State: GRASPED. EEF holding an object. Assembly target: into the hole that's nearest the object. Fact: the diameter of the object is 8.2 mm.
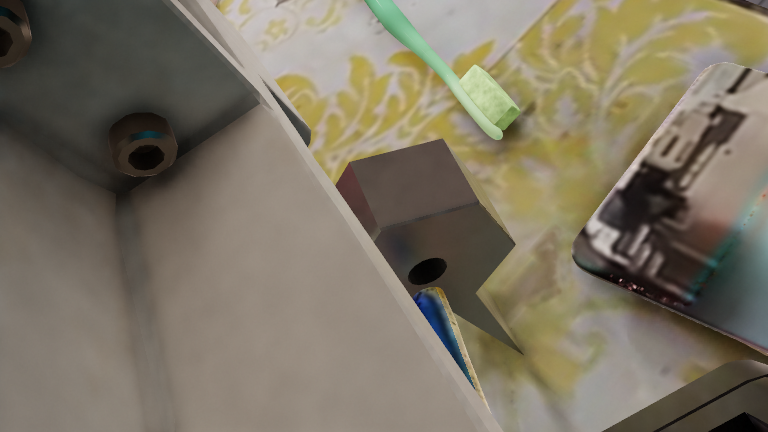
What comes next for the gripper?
Swing the object's rear end 3° right, pivoting on its leading end. Shift the object 2.6 mm right and 2.0 mm toward the camera. Then guide it straight in.
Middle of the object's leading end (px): (427, 297)
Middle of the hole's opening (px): (427, 271)
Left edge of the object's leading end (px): (411, 303)
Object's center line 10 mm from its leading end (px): (441, 332)
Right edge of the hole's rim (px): (446, 262)
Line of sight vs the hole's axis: 57°
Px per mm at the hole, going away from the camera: 2.3
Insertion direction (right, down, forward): [-0.33, -0.72, 0.61]
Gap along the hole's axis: 5.2 mm
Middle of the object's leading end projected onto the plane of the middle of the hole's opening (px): (419, 280)
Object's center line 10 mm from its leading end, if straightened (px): (443, 331)
